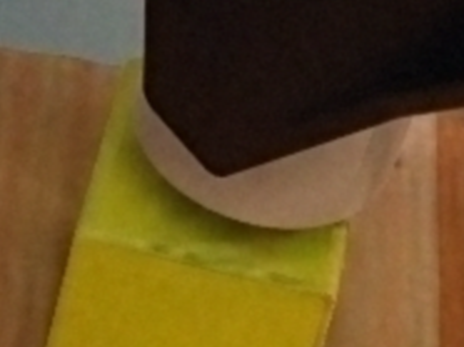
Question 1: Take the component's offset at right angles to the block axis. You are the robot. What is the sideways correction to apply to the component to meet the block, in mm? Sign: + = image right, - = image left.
-2 mm
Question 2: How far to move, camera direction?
1 mm toward the camera.
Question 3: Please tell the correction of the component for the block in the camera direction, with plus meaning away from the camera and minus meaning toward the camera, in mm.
-1 mm
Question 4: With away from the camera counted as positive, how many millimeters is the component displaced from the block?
1 mm
